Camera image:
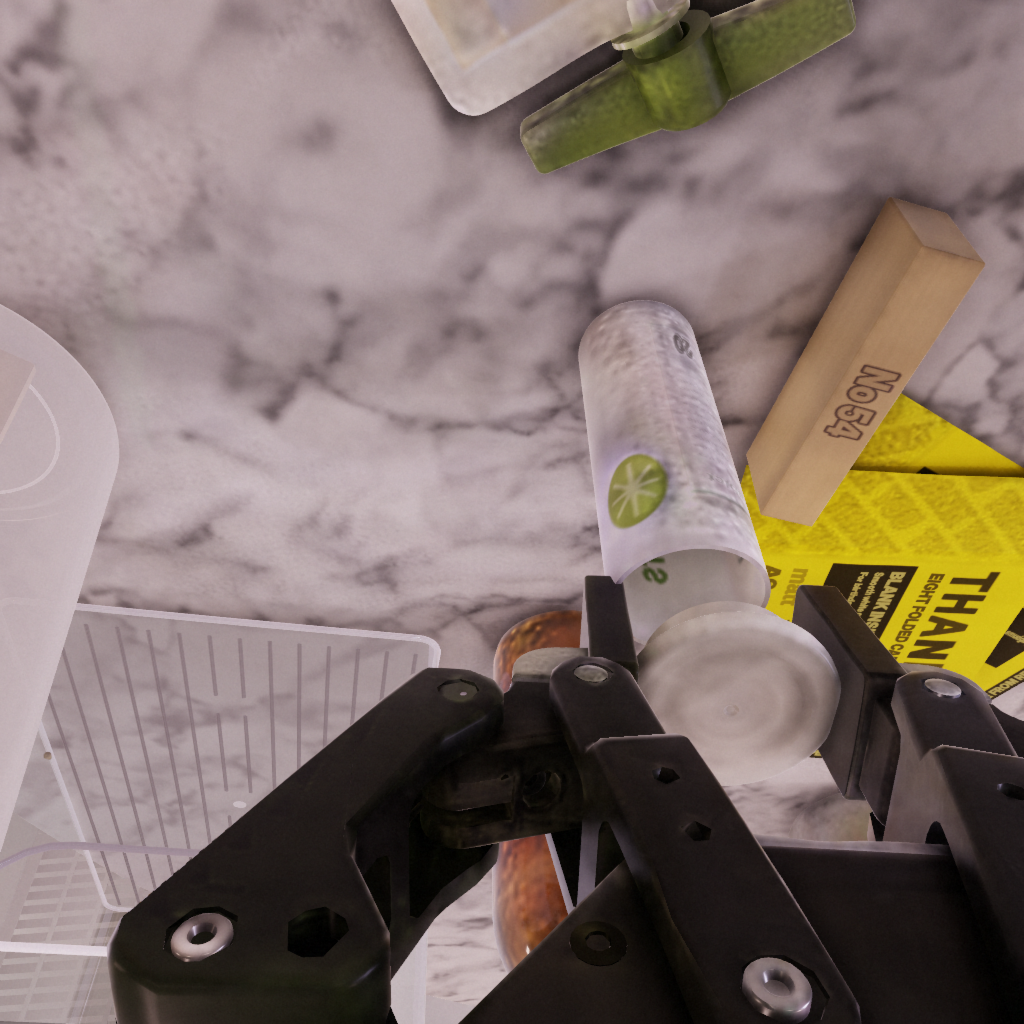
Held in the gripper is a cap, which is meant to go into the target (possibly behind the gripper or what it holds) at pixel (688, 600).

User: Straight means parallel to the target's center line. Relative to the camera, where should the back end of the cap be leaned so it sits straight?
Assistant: Away from the camera
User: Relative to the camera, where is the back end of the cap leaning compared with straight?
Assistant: Toward the camera
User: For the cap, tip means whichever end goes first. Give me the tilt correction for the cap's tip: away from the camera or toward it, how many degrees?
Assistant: Toward the camera, 15°
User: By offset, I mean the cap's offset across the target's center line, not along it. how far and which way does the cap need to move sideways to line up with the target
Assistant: 2.9 mm left
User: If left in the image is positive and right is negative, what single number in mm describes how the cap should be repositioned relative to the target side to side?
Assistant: +2.9 mm
